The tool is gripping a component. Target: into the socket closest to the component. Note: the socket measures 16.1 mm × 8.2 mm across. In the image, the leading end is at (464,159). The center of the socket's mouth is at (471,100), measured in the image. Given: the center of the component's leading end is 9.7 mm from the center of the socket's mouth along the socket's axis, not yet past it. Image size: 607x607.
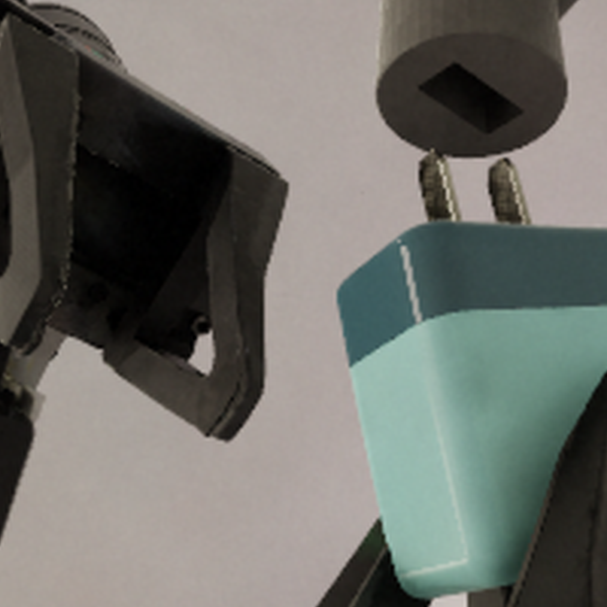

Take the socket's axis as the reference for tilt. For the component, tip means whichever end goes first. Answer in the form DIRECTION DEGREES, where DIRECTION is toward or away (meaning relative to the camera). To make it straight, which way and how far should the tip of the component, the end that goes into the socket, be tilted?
away 12
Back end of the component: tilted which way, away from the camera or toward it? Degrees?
Away from the camera, 12°
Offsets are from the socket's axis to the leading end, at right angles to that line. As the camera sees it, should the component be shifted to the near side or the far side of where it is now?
the near side
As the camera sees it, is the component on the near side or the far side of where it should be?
the far side
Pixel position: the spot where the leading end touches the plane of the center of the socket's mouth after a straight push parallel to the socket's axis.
(463,110)
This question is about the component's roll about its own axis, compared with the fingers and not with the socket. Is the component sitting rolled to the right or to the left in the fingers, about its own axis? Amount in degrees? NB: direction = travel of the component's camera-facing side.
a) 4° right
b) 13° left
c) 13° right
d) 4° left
b
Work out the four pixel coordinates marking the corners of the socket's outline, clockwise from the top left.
(416,87), (455,61), (525,111), (486,135)
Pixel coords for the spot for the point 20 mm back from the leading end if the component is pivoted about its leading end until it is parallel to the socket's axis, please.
(469,273)
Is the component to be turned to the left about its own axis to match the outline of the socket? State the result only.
no
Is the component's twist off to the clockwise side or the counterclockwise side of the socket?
counterclockwise
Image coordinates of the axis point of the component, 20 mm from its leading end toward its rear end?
(495,282)
